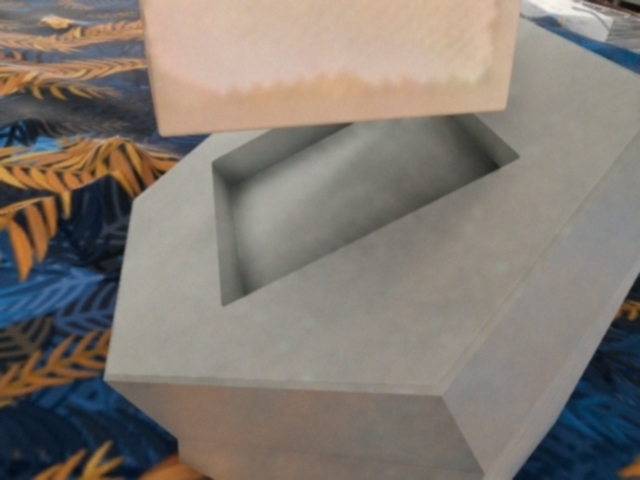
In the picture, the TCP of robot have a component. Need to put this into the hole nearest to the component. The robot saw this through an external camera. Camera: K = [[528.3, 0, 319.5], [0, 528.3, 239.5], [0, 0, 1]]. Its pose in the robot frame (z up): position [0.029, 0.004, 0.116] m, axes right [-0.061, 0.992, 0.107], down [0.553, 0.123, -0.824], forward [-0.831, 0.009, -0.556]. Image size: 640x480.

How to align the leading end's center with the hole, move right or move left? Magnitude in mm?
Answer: 0.8 mm left
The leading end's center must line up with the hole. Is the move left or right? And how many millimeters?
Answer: 0.8 mm left
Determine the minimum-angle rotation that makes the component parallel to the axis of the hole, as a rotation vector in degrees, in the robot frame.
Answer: [24, 16, 5]
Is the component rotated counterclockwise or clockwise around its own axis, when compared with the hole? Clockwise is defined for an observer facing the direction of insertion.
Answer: counterclockwise
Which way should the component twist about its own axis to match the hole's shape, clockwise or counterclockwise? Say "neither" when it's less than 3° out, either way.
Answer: clockwise
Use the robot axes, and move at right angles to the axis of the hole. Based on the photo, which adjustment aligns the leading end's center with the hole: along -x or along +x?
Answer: +x
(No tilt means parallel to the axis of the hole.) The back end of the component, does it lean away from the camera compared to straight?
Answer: Yes
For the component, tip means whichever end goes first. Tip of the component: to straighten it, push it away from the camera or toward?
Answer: Away
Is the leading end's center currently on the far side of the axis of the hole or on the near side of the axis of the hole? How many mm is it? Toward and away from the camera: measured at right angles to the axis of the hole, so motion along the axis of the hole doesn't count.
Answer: 1.1 mm to the far side
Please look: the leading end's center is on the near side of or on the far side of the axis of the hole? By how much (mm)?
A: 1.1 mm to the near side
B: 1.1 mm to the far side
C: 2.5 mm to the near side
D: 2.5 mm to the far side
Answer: B
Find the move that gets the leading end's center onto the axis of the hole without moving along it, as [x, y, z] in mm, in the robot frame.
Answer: [1.2, -0.3, -0.4]
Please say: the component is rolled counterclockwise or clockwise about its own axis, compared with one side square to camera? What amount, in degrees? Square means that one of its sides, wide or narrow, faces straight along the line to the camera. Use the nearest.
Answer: 15.6° counterclockwise
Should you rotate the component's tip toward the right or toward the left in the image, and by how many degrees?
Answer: Toward the right, 26.9°
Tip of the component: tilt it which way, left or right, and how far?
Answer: 26.9° to the right
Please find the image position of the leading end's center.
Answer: x=300, y=92
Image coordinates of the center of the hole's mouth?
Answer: x=331, y=159
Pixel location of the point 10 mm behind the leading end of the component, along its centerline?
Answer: x=299, y=42
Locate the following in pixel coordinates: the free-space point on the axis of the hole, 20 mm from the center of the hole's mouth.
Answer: x=292, y=85
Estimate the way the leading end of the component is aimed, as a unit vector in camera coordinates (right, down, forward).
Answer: [0.00, 0.90, 0.43]
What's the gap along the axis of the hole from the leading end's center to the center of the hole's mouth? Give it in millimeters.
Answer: 17.2 mm
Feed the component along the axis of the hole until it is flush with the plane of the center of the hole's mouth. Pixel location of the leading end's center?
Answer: x=333, y=156
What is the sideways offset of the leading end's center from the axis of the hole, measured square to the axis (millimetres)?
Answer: 1.4
